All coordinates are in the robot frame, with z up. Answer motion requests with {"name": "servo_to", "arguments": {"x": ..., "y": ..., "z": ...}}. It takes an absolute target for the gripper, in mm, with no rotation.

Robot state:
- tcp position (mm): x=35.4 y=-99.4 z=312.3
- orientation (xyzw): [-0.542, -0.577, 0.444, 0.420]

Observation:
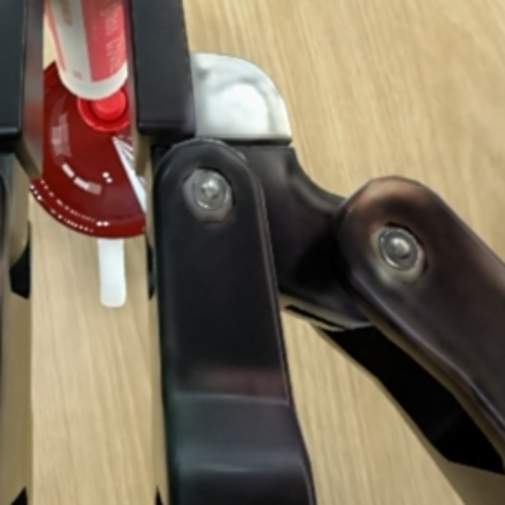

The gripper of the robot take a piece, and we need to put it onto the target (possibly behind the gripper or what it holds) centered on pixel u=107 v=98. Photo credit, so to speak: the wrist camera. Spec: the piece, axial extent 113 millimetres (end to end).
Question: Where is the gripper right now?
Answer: x=35.4 y=-99.4 z=312.3

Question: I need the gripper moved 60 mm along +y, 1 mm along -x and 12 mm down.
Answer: {"name": "servo_to", "arguments": {"x": 34.4, "y": -39.4, "z": 300.3}}
